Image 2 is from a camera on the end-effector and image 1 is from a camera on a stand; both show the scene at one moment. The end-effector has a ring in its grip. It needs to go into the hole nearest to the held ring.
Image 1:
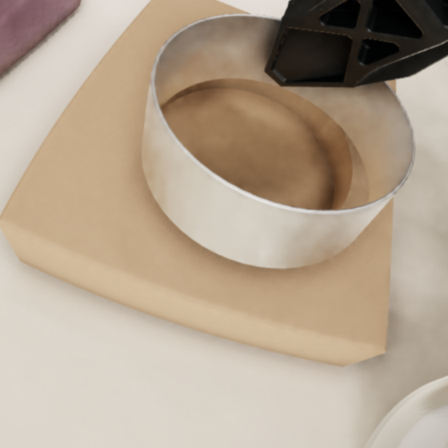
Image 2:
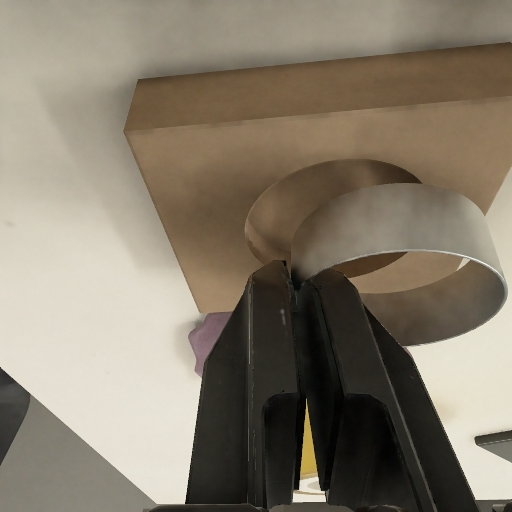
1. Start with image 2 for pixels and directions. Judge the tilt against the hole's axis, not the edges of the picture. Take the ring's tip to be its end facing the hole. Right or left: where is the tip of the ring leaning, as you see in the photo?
right

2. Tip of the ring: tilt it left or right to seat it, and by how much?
Left by 5°

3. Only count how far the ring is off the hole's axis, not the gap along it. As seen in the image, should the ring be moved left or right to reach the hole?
Left

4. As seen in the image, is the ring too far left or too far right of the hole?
Too far right
